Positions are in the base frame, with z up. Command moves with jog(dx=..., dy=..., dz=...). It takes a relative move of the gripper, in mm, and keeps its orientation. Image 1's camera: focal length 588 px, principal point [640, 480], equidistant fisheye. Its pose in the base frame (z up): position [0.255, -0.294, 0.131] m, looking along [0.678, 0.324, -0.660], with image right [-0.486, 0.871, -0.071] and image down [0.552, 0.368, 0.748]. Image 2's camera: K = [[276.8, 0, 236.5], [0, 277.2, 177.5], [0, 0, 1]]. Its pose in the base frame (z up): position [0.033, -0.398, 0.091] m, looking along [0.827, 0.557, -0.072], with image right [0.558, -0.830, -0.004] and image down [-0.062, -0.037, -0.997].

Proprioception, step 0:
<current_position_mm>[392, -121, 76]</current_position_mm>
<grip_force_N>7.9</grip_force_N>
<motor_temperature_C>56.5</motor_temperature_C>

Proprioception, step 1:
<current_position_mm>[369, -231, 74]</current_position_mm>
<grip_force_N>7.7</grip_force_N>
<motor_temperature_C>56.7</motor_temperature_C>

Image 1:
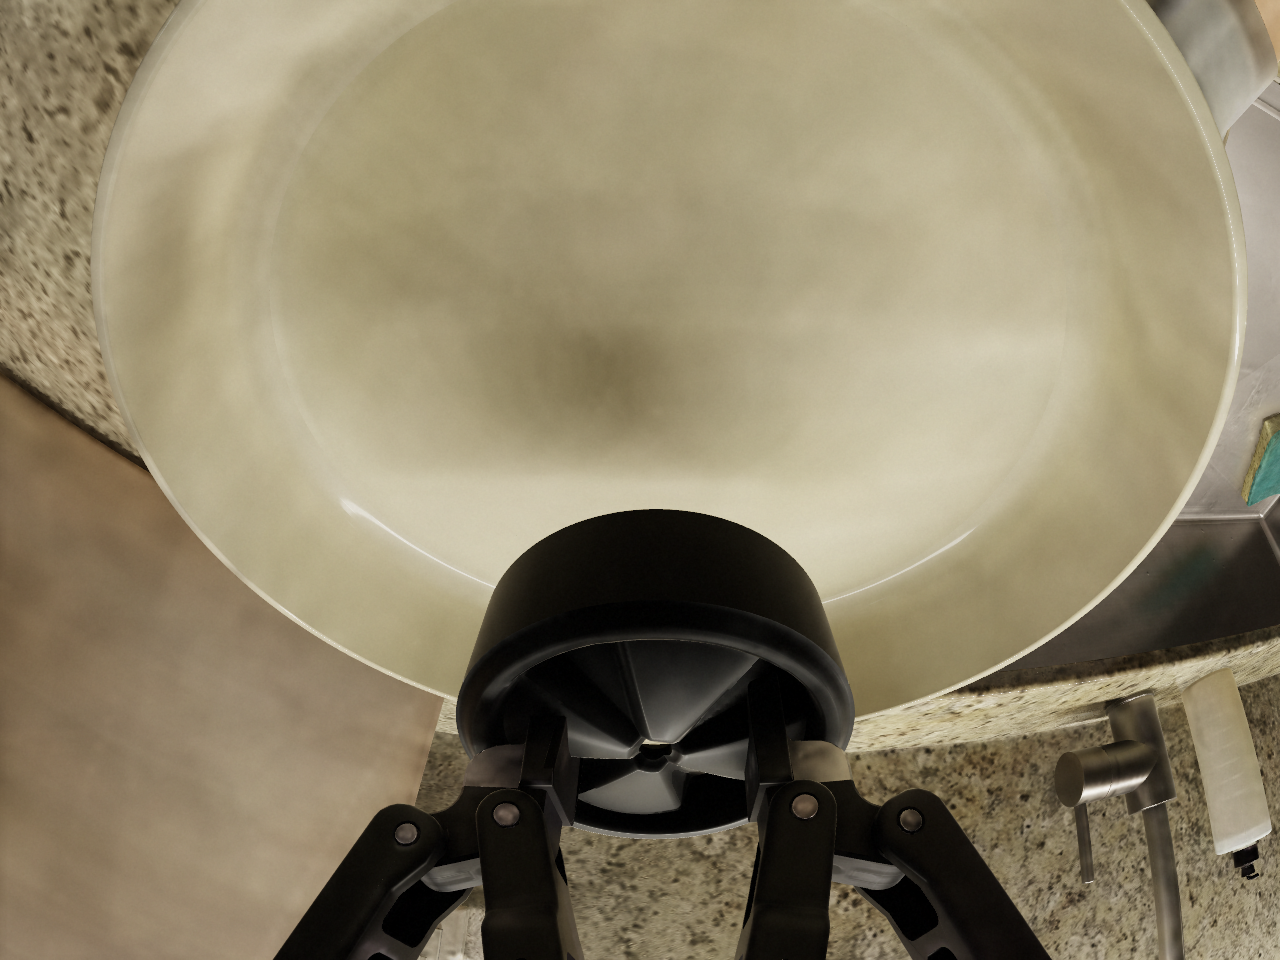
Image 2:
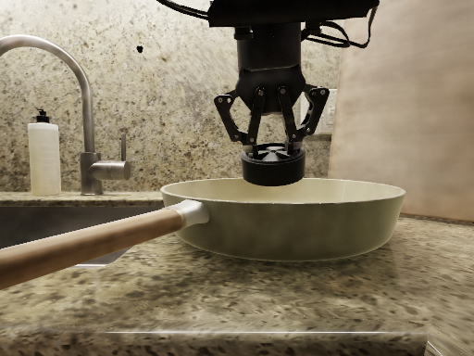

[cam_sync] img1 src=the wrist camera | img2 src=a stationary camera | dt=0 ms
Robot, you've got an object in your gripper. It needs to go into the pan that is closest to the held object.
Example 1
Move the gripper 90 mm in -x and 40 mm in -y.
jog(dx=-90, dy=-40, dz=0)
